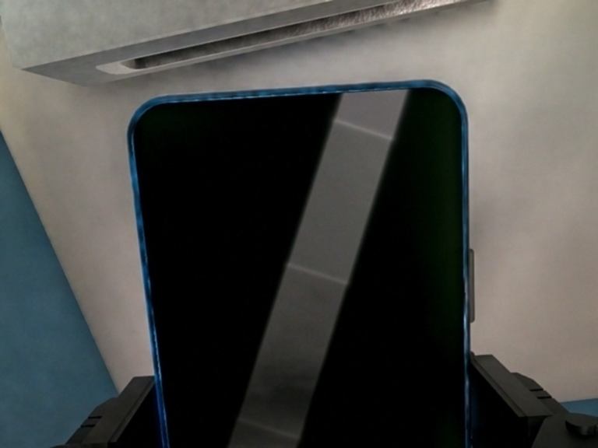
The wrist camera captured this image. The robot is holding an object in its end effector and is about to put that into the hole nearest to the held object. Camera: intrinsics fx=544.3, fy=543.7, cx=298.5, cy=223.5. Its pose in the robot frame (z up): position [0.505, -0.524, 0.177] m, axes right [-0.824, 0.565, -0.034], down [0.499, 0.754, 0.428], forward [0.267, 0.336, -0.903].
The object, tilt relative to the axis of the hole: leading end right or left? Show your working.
Leading end at x=293, y=86
50 mm back along its center line: x=307, y=301
If it were straight, that would be at x=332, y=302
The difference has a component of 25.5 px left
At about 4.24 px/mm, that's 25.5 / 4.24 = 6.0 mm
Its rear end leans asin(6.0 / 50) = 7° that way, so its leading end points right
So: Right

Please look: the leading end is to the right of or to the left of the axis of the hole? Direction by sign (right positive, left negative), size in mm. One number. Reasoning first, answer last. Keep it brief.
Leading end at x=293, y=86, hole at x=292, y=31
Gap along the axis ≈ 12.0 mm
Pushed straight in, it lands at x=283, y=32
Its miss has a component of 9.3 px left
Scale that way ≈ 4.52 px/mm
Offset = 9.3 / 4.52 = 2.1 mm
So: -2.1

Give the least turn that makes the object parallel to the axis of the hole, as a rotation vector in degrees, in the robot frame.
[2, -3, 7]

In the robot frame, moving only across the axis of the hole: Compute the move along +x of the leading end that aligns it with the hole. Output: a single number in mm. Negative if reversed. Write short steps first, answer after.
Move right ≈ 2.1 mm, along [-0.91, 0.41, -0.07]
Move to the far side ≈ 0.3 mm, along [0.19, 0.27, -0.94]
x: 2.1 × -0.91 + 0.3 × 0.19 = -1.9 mm
So: -1.9

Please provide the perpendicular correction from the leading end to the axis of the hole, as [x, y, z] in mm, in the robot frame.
[-1.8, 0.9, -0.4]

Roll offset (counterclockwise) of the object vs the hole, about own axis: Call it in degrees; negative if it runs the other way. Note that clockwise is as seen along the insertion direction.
-5

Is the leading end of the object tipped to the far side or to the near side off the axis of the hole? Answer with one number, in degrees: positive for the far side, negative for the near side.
-3
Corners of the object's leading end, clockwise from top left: x=140, y=95, x=446, y=75, x=435, y=79, x=151, y=97
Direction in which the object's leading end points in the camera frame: [-0.06, -0.98, -0.16]
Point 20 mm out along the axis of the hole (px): x=308, y=120
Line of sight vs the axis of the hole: 76 degrees
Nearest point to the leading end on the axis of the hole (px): x=302, y=85
